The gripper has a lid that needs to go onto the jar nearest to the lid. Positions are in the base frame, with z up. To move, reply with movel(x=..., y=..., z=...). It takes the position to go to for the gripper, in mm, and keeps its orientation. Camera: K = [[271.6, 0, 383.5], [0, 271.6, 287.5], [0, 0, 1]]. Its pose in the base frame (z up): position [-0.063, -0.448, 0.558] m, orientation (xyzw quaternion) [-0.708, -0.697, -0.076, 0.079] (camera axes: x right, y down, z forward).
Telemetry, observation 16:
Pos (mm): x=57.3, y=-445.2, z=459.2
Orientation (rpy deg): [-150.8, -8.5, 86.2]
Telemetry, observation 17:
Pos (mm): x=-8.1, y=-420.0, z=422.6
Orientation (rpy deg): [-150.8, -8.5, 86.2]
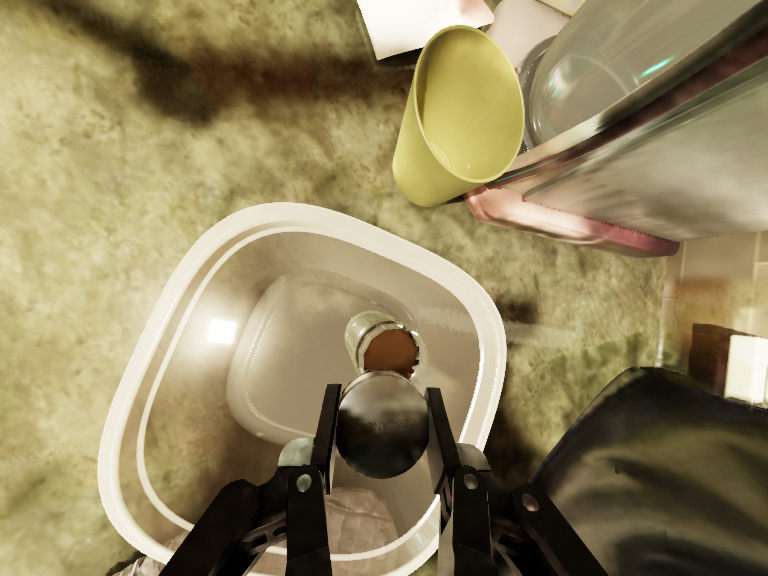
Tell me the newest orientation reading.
[-150.8, -8.5, 86.2]

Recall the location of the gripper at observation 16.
x=57.3, y=-445.2, z=459.2

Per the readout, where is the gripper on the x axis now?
-8.1

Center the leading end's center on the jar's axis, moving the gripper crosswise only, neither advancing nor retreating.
movel(x=-32.5, y=-409.8, z=422.6)
